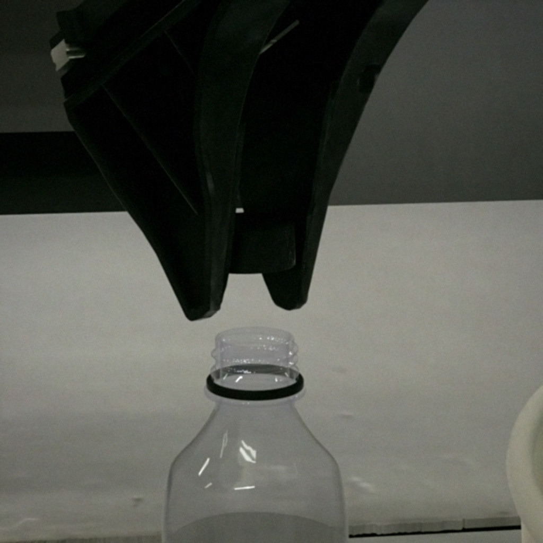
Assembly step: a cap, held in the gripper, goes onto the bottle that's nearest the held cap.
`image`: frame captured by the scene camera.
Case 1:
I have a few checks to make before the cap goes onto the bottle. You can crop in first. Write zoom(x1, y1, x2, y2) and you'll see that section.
zoom(130, 210, 360, 440)
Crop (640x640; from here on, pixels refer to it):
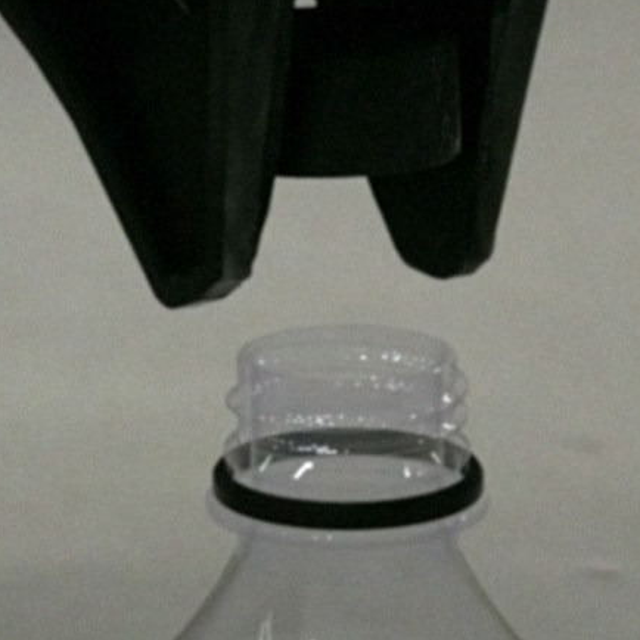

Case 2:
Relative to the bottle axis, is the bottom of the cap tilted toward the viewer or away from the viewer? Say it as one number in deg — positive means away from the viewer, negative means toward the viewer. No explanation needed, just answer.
-2

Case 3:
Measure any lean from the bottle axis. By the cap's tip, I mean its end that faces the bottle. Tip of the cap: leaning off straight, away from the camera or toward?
Toward
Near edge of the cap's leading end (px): [326, 179]
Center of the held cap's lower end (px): [327, 151]
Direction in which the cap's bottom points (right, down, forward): [0.01, 0.98, 0.21]
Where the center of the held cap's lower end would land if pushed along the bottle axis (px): [327, 345]
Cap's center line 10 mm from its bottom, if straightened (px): [326, 64]
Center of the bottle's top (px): [346, 353]

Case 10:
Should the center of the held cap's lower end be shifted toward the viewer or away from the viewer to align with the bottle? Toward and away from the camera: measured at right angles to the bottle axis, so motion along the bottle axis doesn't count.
Toward

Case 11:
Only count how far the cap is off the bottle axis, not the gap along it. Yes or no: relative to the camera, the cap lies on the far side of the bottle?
Yes
